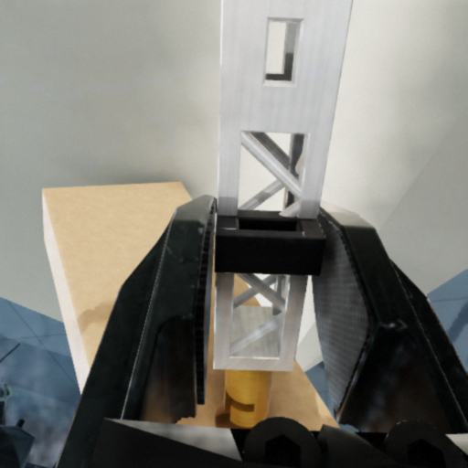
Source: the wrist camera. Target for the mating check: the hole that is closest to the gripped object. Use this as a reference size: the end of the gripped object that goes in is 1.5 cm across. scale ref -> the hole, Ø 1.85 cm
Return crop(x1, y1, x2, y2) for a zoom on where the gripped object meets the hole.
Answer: crop(130, 198, 400, 468)
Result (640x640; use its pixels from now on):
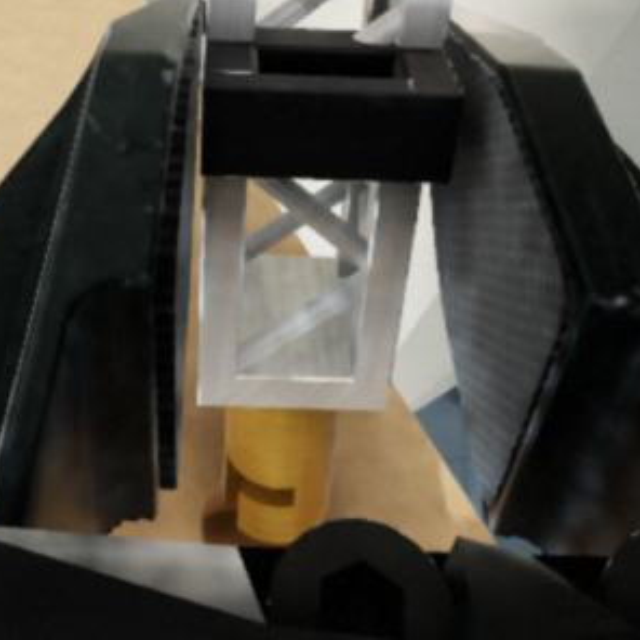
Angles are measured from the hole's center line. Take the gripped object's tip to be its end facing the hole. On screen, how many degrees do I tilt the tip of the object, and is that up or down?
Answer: 11°, up
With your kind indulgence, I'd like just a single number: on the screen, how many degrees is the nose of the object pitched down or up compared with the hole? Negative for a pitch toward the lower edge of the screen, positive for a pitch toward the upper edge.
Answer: -11°
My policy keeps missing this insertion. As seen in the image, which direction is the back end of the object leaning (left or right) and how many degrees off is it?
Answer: Left, 13 degrees
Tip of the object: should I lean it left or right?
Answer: Left.
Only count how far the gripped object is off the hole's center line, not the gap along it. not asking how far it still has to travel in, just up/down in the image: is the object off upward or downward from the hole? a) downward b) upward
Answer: b
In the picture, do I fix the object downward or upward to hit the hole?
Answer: Fix it downward in the picture.
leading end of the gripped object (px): (275, 498)
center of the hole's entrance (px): (263, 529)
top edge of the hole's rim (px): (262, 467)
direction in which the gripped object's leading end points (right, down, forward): [-0.04, 0.88, 0.48]
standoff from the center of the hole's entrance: 5 mm
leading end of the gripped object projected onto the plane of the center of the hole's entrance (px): (265, 514)
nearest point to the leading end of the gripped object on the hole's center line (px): (273, 513)
